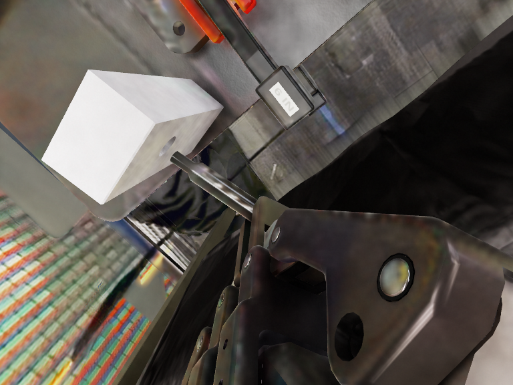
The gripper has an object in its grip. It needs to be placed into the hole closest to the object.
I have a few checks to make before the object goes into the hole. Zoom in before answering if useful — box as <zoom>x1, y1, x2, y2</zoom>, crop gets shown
<zoom>120, 90, 220, 190</zoom>
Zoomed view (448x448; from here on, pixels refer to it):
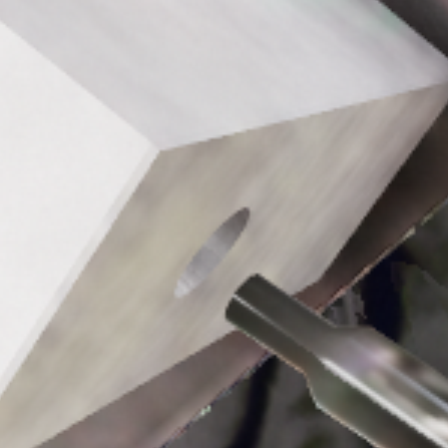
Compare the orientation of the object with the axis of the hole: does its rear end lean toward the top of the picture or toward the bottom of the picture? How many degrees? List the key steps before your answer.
Leading end at (243, 297)
20 mm back along its center line: (399, 403)
If it were straight, that would be at (394, 417)
The difference has a component of 13.7 px toward the top of the picture
At about 9.53 px/mm, that's 13.7 / 9.53 = 1.4 mm
Its rear end leans asin(1.4 / 20) = 4° that way, so its leading end points toward the bottom of the picture
Final answer: up, 4°
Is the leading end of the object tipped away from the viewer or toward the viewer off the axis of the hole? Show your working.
If it were straight, the object would be seen about 80° from end-on
It's seen about 70° from end-on
Its rear end leans 80 - 70 = 10° toward the viewer, so its leading end points away from the viewer
Final answer: away
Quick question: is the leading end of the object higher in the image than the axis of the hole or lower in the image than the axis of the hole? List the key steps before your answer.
Leading end at (243, 297), hole at (213, 252)
Gap along the axis ≈ 4.5 mm
Pushed straight in, it lands at (208, 270)
Its miss has a component of 17.1 px toward the bottom of the picture
Scale that way ≈ 9.72 px/mm
Offset = 17.1 / 9.72 = 1.8 mm
Final answer: lower
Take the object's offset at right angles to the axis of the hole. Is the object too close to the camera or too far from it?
Too far
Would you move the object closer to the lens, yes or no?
Yes
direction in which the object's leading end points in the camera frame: [-0.83, -0.56, 0.06]
